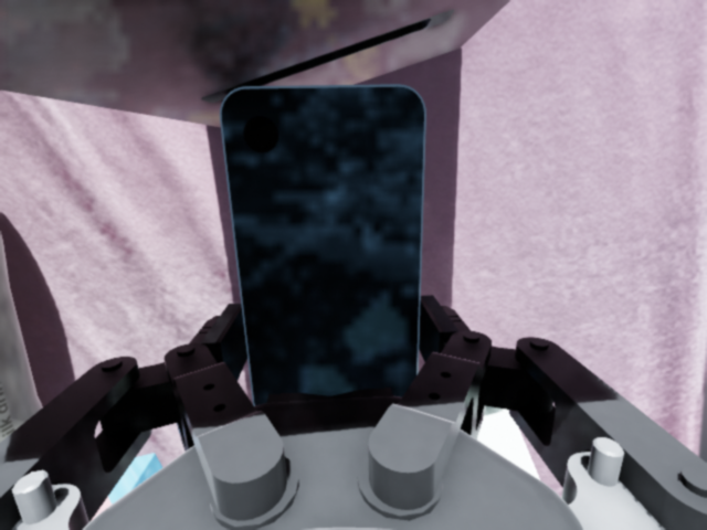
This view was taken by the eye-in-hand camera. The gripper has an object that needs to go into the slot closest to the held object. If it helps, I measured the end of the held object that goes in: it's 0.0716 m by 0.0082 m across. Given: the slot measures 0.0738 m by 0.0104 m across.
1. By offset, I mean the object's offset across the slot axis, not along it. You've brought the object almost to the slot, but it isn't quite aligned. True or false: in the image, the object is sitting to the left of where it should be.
True

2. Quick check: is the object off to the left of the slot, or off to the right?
It's off to the left.

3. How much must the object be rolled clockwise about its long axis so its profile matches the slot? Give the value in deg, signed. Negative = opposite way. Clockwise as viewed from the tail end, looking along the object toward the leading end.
-3

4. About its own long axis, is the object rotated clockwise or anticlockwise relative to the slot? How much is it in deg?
clockwise, 3 degrees

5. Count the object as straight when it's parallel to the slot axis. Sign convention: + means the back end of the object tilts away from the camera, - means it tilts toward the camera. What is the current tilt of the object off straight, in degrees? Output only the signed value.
-2
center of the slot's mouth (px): (324,59)
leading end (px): (322,86)
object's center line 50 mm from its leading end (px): (329,229)
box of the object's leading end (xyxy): [229, 82, 412, 90]
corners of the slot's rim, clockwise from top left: (220,91), (432,17), (425,27), (230,96)
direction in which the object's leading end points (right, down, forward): [-0.03, -0.96, -0.28]
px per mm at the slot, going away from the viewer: 0.7
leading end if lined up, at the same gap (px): (332,84)
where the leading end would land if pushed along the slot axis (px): (314,61)
